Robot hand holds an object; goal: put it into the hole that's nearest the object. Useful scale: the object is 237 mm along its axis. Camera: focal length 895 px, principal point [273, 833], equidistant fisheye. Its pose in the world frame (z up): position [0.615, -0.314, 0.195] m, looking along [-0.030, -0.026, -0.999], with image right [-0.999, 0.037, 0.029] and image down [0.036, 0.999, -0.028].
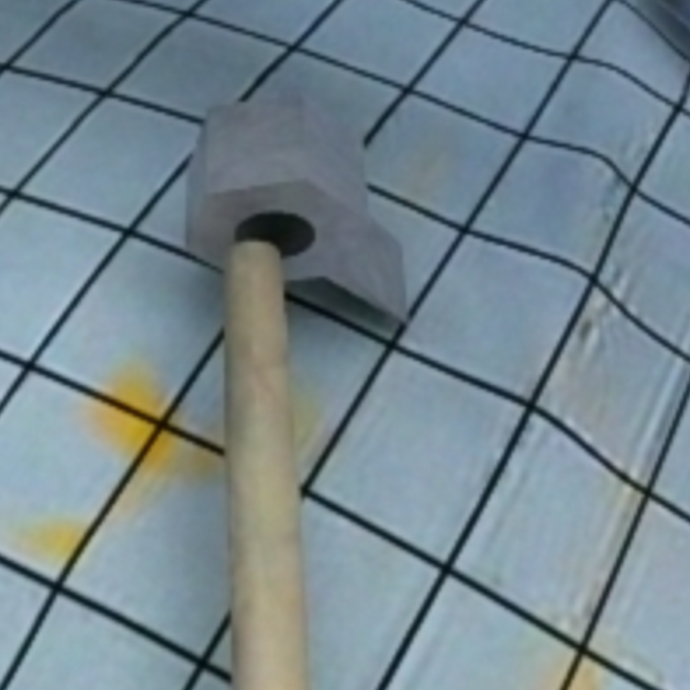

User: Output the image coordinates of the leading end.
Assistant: [252, 252]
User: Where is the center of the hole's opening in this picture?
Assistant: [274, 236]
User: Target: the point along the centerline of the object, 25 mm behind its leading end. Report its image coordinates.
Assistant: [255, 345]
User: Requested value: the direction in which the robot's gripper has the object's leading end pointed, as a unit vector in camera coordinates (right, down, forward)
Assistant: [-0.03, -1.00, 0.01]
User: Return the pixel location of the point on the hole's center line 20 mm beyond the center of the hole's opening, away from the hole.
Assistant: [275, 306]
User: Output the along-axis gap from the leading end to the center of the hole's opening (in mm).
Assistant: 3.7
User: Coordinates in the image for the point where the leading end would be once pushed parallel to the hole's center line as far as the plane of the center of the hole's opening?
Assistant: [252, 240]
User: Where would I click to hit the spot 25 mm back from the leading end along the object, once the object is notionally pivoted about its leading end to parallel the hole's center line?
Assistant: [252, 344]
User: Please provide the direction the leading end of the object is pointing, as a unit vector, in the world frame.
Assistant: [0.00, -1.00, 0.02]
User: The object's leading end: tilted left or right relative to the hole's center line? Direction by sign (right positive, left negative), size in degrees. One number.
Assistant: -1
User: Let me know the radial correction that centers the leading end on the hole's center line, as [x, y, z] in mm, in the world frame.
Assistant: [-4.8, 0.1, 1.5]
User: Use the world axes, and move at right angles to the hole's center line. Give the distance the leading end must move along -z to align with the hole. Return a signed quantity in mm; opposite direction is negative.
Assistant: -1.5
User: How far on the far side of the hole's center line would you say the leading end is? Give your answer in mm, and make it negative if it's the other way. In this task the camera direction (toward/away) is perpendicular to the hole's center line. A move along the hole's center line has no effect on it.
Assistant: 1.4
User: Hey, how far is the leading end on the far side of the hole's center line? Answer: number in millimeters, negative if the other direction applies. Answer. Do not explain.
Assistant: 1.4
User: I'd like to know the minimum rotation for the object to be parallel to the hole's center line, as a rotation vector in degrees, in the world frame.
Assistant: [1, 0, -1]
